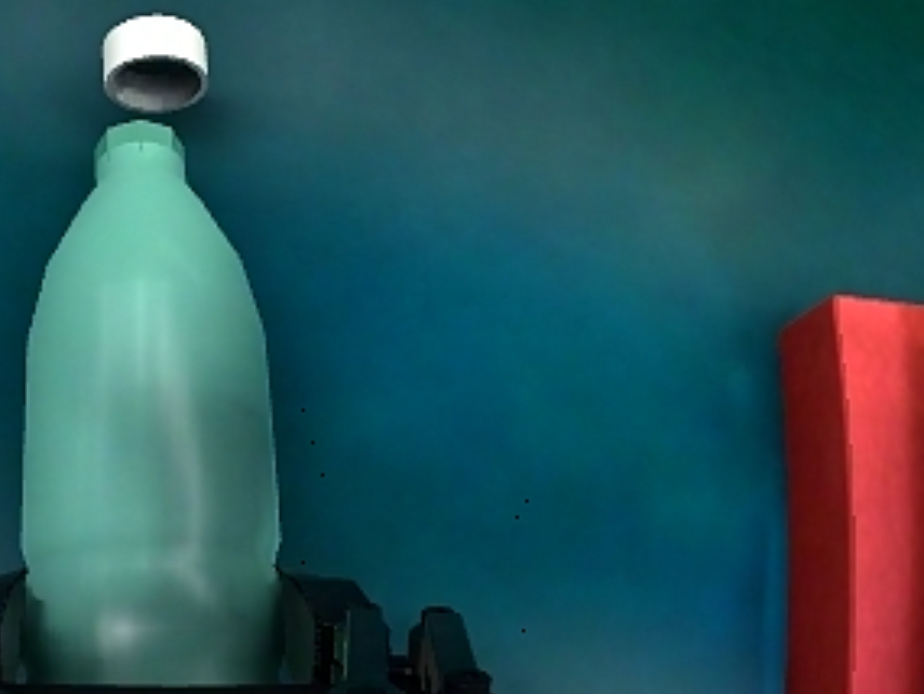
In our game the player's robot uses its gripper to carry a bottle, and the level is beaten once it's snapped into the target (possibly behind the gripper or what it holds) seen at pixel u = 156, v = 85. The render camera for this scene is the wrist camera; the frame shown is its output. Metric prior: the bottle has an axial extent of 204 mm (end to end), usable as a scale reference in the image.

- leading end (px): (139, 147)
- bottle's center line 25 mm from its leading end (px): (142, 219)
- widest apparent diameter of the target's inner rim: 90 px
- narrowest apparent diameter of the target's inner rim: 50 px
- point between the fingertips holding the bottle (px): (150, 579)
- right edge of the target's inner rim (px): (202, 83)
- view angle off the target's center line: 56 degrees
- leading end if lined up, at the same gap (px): (159, 138)
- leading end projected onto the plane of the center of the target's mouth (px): (137, 94)

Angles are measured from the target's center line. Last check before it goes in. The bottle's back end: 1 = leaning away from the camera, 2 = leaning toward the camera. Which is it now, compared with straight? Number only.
2

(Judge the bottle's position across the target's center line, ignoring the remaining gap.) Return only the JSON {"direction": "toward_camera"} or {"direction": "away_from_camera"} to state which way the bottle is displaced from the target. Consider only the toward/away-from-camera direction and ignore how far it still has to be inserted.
{"direction": "away_from_camera"}

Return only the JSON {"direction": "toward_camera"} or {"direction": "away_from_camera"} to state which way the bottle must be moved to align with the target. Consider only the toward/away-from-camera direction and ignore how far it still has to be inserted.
{"direction": "toward_camera"}
